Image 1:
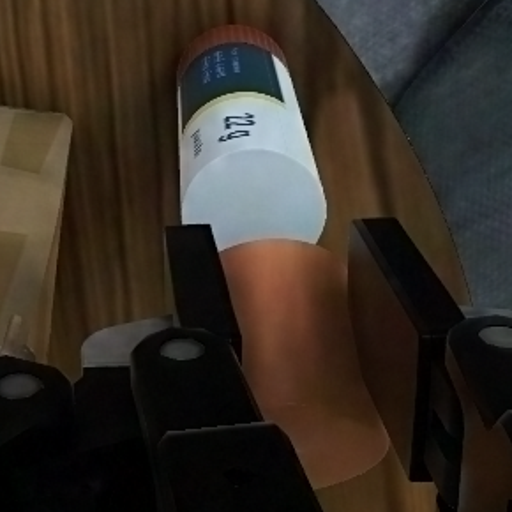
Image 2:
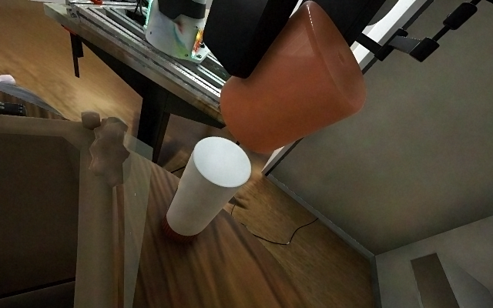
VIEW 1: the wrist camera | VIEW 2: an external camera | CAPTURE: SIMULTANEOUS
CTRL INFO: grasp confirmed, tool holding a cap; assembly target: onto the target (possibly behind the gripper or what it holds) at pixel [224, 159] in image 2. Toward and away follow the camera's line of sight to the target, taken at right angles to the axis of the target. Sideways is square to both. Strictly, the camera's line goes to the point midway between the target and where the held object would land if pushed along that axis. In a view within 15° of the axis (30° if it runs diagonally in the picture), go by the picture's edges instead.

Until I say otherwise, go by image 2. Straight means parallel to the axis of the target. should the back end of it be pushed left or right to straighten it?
left

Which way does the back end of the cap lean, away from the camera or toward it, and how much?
Toward the camera, 11 degrees.
